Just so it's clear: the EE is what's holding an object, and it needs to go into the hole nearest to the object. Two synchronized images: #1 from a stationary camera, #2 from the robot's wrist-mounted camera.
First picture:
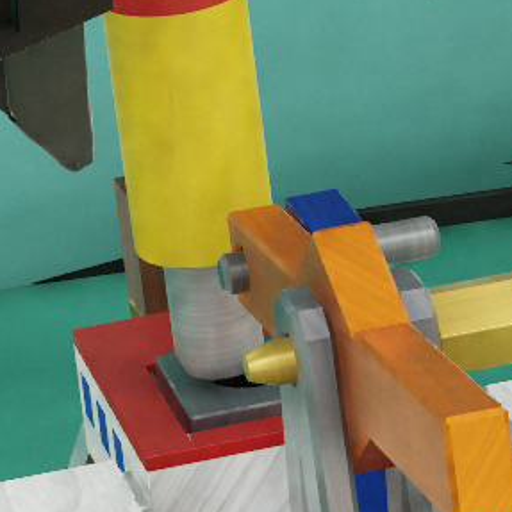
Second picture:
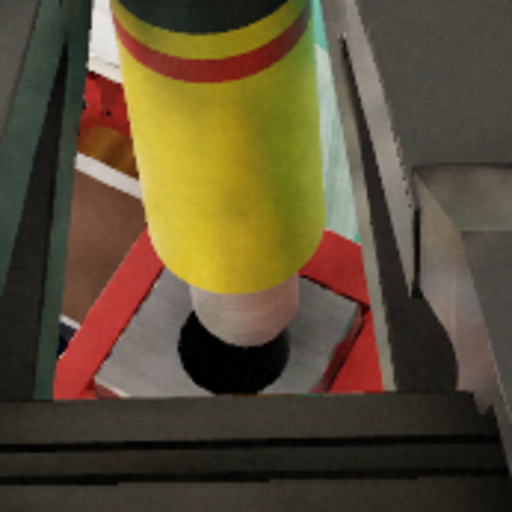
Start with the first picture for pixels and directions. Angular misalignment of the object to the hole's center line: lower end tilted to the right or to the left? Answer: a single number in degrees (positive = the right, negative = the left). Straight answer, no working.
1
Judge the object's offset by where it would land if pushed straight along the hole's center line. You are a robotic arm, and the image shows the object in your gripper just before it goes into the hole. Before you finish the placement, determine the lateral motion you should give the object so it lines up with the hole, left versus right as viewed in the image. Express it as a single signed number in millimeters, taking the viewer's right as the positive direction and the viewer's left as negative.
+4 mm
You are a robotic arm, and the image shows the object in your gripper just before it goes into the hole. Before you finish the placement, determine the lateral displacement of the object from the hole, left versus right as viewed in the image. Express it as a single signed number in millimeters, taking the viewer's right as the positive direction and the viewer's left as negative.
-4 mm
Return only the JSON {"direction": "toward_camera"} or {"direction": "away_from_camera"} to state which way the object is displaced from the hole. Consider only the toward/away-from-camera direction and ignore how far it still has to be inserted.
{"direction": "toward_camera"}
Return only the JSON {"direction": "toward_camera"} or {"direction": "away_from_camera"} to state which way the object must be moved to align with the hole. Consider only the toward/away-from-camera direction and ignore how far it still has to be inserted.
{"direction": "away_from_camera"}
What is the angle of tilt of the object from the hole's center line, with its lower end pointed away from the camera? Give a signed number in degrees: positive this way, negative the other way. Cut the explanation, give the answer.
0
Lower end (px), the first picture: (221,363)
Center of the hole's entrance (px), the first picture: (250,368)
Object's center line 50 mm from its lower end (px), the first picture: (182,66)
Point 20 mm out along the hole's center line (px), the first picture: (237,251)
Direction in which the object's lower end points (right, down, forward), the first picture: [0.14, 0.93, 0.34]
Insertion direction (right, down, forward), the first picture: [0.12, 0.93, 0.34]
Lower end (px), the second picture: (246,306)
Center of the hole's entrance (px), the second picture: (234,344)
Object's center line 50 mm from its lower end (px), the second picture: (219,70)
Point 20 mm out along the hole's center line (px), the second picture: (222,262)
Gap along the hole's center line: 2 mm
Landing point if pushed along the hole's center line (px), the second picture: (247,314)
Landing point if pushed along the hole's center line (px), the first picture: (222,375)
